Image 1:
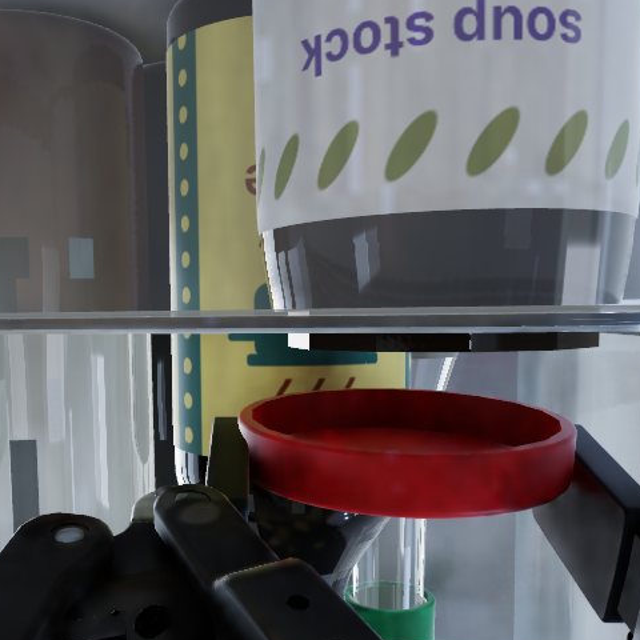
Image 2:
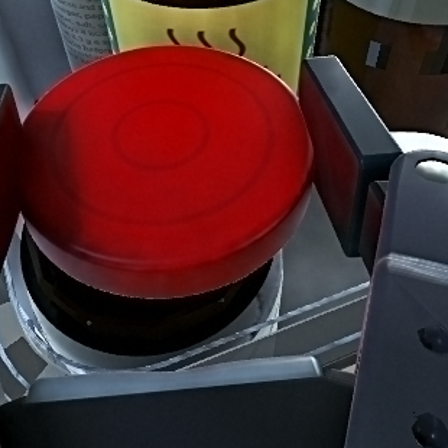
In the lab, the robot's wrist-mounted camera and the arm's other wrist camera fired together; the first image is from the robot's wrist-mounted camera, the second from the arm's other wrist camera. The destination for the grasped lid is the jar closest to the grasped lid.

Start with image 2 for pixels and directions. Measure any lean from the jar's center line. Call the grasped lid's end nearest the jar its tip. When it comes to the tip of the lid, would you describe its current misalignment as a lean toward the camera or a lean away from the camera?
Toward
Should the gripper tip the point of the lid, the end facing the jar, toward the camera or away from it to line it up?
Away from it
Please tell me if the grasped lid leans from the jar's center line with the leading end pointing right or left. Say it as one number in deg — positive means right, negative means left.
-1
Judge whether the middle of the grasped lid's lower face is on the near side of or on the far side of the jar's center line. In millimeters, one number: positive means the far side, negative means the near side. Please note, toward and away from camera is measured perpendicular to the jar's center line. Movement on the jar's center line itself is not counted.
1
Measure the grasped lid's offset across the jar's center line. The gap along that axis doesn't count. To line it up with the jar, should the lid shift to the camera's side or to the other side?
the camera's side
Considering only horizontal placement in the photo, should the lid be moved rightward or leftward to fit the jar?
It should be moved leftward.
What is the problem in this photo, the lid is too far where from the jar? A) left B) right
B
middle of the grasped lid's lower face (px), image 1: (401, 414)
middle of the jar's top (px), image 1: (438, 346)
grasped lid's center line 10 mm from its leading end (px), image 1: (399, 464)
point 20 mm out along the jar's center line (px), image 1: (436, 449)
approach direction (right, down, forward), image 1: [0.00, -1.00, -0.08]
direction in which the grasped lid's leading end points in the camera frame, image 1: [0.00, -0.99, -0.16]
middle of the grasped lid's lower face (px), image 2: (165, 167)
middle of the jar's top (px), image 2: (142, 209)
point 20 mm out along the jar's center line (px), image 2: (131, 158)
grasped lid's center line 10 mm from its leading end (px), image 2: (160, 136)
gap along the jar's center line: 13 mm
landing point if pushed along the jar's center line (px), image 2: (169, 200)
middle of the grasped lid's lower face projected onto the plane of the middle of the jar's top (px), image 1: (402, 346)
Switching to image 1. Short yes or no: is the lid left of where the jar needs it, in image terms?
Yes
